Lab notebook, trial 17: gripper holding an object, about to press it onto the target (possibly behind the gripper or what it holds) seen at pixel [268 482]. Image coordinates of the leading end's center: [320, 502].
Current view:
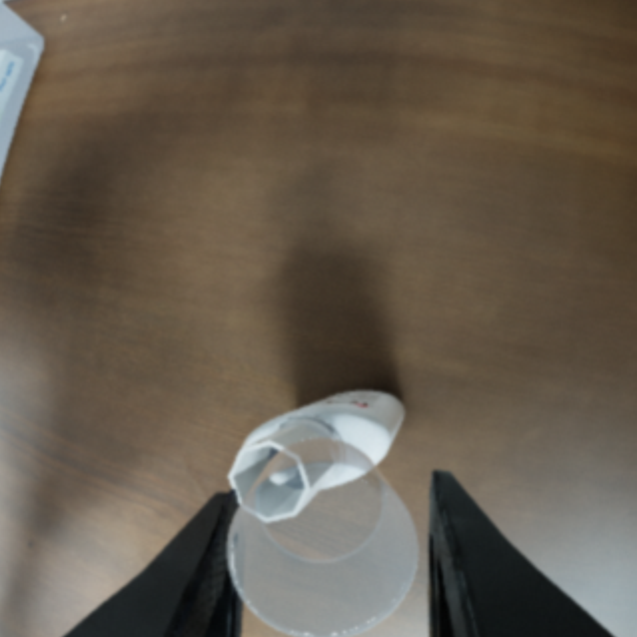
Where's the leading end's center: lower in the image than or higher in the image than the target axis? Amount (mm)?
3.3 mm higher
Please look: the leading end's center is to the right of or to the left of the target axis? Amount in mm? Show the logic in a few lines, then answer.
Leading end at [320, 502], target at [268, 482]
Gap along the axis ≈ 25.9 mm
Pushed straight on, it lands at [341, 476]
Its miss has a component of 73.8 px right
Scale that way ≈ 3.29 px/mm
Offset = 73.8 / 3.29 = 22.4 mm
So: 22.4 mm right
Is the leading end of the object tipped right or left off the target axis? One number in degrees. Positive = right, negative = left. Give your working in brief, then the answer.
Leading end at [320, 502]
30 mm back along its center line: [321, 532]
If it were straight, that would be at [283, 546]
The difference has a component of 37.1 px right
At about 5.27 px/mm, that's 37.1 / 5.27 = 7.0 mm
Its back end leans asin(7.0 / 30) = 13° that way, so its leading end points left
So: -13
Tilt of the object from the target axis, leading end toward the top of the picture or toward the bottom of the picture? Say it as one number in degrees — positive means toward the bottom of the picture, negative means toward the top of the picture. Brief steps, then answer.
Leading end at [320, 502]
30 mm back along its center line: [321, 532]
If it were straight, that would be at [283, 546]
The difference has a component of 16.1 px toward the top of the picture
At about 4.92 px/mm, that's 16.1 / 4.92 = 3.3 mm
Its back end leans asin(3.3 / 30) = 6° that way, so its leading end points toward the bottom of the picture
So: 6
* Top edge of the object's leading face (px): [320, 437]
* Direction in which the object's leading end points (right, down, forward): [-0.01, 0.15, 0.99]
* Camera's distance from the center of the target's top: 15.6 cm
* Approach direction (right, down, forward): [0.22, 0.04, 0.97]
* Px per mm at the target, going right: 3.2
